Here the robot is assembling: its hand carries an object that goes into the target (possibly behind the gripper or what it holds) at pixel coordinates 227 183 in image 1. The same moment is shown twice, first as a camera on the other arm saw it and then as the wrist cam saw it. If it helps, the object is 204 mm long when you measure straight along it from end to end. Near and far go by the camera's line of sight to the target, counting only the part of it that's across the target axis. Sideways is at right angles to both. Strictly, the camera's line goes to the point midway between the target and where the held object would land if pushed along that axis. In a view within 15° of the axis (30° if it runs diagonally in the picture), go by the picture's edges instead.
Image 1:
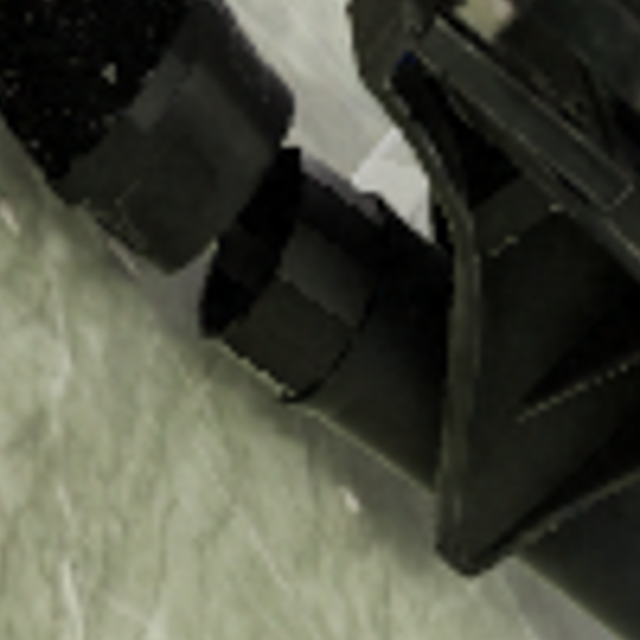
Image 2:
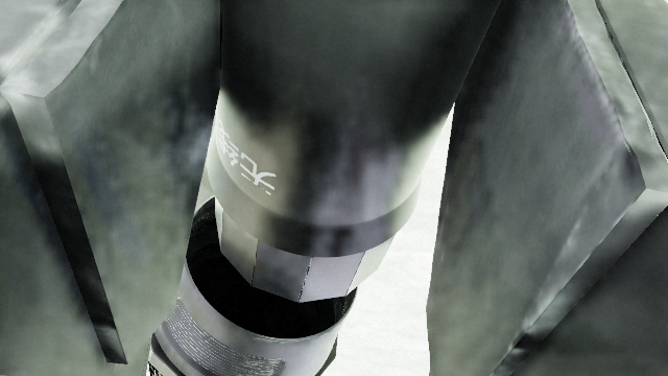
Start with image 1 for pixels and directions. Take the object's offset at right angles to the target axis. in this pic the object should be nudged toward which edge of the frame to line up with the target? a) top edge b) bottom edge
a
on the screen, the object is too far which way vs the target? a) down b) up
a
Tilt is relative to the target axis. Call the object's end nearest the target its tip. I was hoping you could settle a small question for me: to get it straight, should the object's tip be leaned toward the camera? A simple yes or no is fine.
No
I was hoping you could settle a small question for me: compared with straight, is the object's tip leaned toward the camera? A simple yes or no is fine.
Yes
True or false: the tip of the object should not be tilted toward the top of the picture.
False
